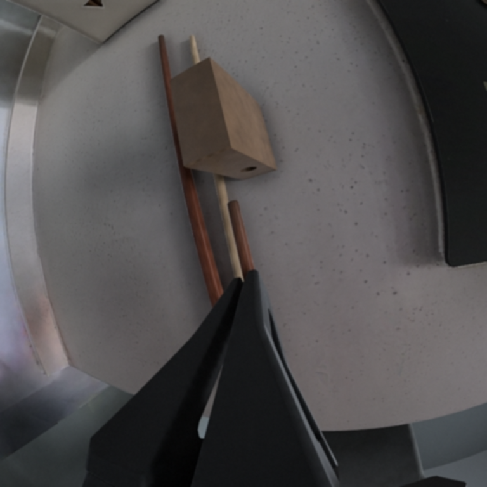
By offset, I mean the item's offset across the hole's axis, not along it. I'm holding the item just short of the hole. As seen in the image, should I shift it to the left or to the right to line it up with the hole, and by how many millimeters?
To the right, 9.5 mm
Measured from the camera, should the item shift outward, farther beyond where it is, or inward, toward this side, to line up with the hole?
Outward
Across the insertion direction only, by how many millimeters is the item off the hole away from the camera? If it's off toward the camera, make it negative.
-5.3 mm
